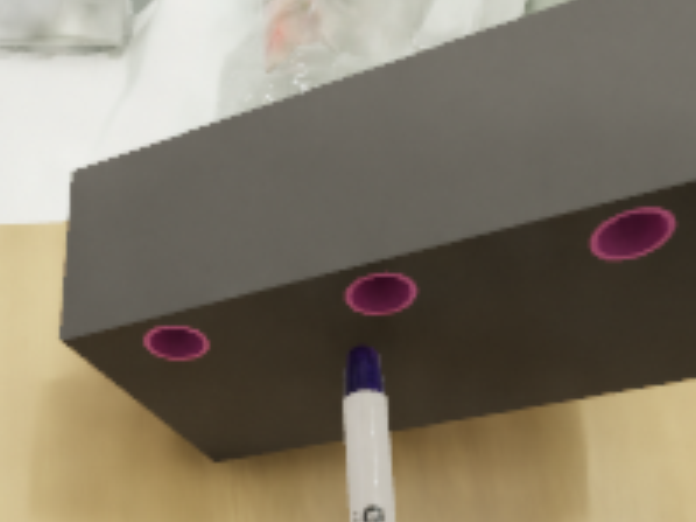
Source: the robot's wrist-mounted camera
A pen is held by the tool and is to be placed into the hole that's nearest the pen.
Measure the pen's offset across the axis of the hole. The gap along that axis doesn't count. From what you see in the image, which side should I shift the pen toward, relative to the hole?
The right

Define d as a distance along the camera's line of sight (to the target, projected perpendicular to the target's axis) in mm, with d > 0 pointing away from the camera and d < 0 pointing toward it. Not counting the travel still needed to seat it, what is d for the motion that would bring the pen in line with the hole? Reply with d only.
-9.1

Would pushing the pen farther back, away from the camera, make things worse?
Yes
